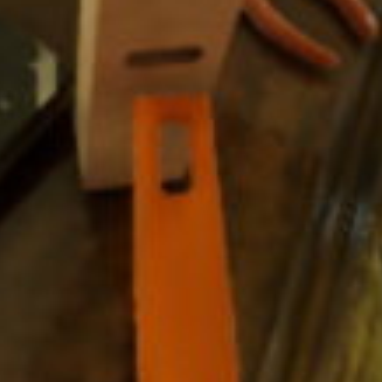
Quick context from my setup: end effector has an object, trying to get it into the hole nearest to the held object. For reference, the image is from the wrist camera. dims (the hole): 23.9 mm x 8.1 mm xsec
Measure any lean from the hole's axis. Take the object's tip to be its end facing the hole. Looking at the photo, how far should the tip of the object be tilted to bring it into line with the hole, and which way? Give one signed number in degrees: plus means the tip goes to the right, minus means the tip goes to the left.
-7°

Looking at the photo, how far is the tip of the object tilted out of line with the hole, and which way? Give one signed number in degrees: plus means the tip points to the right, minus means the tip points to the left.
7°

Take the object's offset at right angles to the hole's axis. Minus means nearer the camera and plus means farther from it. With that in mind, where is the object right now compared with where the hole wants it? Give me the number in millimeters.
+9.1 mm

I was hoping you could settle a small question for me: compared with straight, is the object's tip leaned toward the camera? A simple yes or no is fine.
No
